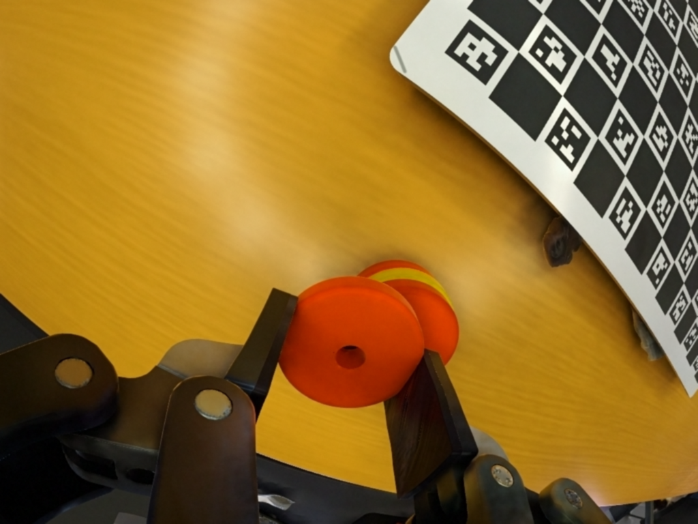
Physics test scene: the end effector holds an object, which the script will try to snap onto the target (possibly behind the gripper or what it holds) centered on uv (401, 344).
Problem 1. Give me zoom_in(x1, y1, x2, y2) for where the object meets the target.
zoom_in(180, 114, 590, 524)
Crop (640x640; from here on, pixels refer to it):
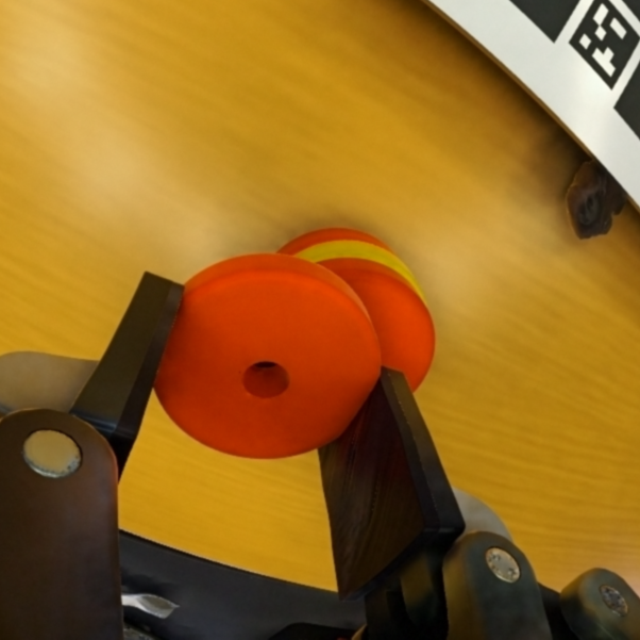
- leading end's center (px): (265, 350)
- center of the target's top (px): (345, 360)
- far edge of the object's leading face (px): (280, 429)
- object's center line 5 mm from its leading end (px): (265, 366)
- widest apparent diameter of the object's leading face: 214 px
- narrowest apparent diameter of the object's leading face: 179 px
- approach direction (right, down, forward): [-0.01, -0.35, 0.94]
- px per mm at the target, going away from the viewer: 4.1
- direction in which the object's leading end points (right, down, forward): [-0.01, -0.34, 0.94]
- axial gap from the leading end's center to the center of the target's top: 7.8 mm
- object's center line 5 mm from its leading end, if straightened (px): (265, 366)
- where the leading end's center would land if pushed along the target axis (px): (264, 326)
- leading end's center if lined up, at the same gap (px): (351, 384)

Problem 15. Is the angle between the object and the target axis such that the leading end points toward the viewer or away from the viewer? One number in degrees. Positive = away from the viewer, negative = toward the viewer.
1

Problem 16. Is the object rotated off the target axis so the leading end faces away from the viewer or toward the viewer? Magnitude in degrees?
away, 1°

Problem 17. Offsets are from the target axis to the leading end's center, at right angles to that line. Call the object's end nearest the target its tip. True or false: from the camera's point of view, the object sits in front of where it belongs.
True

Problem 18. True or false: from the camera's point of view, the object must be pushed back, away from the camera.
True
